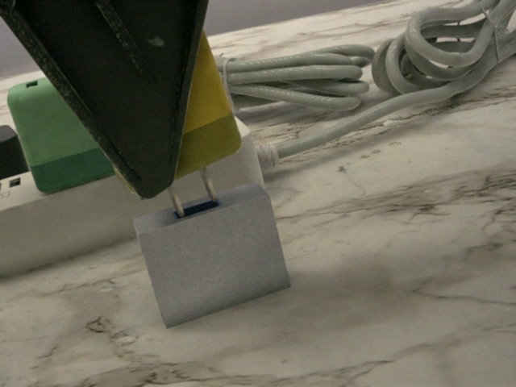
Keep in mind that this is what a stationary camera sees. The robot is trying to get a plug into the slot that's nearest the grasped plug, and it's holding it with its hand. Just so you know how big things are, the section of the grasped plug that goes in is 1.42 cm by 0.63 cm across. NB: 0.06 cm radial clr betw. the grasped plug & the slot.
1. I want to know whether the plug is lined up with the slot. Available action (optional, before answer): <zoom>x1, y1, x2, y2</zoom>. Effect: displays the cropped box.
<zoom>130, 120, 240, 230</zoom>
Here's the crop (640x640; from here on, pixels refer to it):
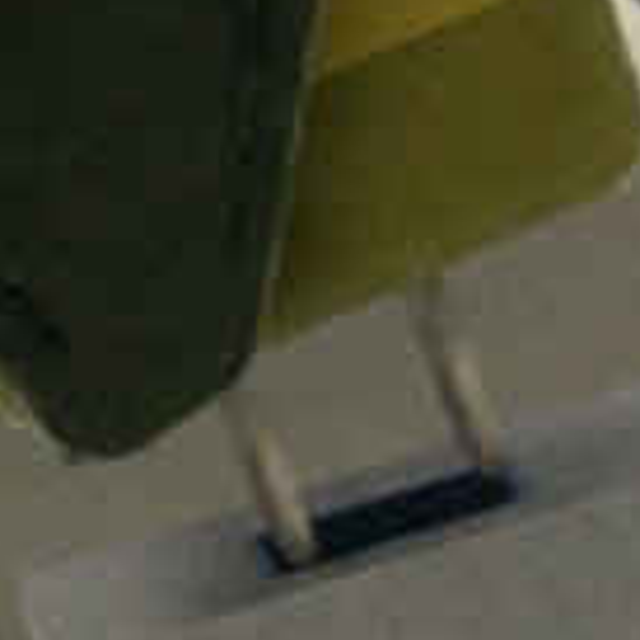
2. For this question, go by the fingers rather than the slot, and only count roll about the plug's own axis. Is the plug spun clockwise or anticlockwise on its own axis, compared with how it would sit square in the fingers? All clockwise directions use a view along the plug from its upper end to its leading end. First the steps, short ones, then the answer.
Across its leading end, its midline runs from (287, 560) to (499, 462)
Square in the fingers, that would run from (284, 557) to (503, 465)
So it's rolled about 6° anticlockwise
So: anticlockwise
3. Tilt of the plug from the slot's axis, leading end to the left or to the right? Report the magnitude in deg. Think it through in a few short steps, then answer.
Leading end at (394, 511)
10 mm back along its center line: (337, 362)
If it were straight, that would be at (352, 357)
The difference has a component of 15.5 px to the left
At about 16.97 px/mm, that's 15.5 / 16.97 = 0.9 mm
Its upper end leans asin(0.9 / 10) = 5° that way, so its leading end points to the right
So: 5° right
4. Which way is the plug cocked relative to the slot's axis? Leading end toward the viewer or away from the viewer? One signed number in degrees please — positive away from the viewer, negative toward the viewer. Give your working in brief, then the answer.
Leading end at (394, 511)
10 mm back along its center line: (337, 362)
If it were straight, that would be at (352, 357)
The difference has a component of 0.2 px toward the viewer
At about 5.41 px/mm, that's 0.2 / 5.41 = 0.0 mm
Its upper end leans asin(0.0 / 10) = 0° that way
So: 0
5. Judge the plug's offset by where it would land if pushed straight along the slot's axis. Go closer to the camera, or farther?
Farther.
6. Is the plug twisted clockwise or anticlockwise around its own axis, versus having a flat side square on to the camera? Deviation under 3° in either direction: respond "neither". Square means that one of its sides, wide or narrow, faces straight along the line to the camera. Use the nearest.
anticlockwise
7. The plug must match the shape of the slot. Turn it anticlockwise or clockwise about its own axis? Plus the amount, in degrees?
7° clockwise
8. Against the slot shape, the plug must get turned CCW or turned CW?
CW
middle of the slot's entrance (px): (389, 518)
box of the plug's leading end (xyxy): [275, 451, 514, 572]
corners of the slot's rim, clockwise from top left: (257, 537), (497, 461), (524, 498), (278, 576)
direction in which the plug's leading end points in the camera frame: [0.31, 0.88, 0.36]
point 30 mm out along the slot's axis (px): (262, 48)
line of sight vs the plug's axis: 69°
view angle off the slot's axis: 69°
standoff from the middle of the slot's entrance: 1.1 mm
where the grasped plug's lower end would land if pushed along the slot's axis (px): (398, 528)
